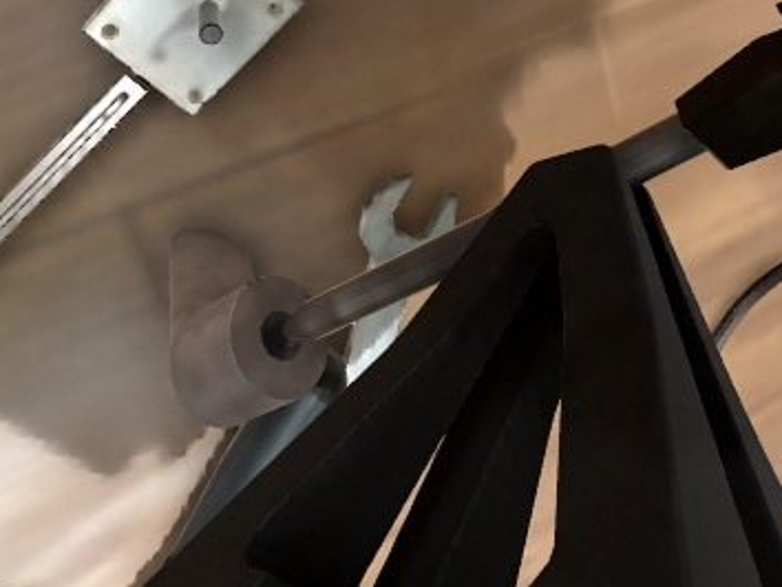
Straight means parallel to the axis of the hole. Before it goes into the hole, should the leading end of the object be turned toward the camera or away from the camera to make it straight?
away

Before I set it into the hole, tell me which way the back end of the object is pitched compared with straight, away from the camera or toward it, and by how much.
Away from the camera by 6°

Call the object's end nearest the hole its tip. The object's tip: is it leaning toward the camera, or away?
toward
